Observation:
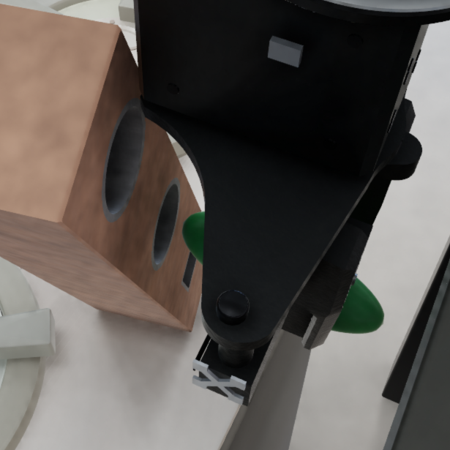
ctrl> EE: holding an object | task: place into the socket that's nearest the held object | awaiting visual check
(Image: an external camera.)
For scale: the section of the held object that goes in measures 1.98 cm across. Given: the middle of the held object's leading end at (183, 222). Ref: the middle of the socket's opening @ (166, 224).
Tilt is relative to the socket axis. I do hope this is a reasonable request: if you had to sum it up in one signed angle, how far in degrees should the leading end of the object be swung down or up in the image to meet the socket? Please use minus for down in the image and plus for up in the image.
-14°

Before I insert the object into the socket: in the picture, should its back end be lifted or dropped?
Lifted

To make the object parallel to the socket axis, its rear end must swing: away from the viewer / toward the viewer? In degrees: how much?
toward, 4°

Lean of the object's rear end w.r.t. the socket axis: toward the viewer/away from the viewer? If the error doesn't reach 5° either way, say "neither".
neither

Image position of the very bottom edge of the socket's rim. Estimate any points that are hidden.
(157, 264)

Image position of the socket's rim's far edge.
(174, 225)

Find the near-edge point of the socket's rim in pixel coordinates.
(157, 222)

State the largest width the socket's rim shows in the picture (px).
82 px

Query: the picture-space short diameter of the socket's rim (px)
17 px

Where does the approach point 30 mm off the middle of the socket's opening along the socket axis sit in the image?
(276, 248)

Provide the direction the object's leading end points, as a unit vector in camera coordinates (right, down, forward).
[-0.89, -0.45, 0.10]

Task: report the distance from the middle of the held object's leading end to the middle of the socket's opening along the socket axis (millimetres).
4.5 mm

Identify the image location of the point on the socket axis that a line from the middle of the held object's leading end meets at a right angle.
(182, 227)

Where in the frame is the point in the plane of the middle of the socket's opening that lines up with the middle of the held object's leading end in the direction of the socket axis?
(167, 218)

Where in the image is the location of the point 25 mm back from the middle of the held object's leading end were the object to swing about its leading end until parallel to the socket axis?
(275, 242)

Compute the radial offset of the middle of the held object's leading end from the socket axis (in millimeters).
1.6 mm
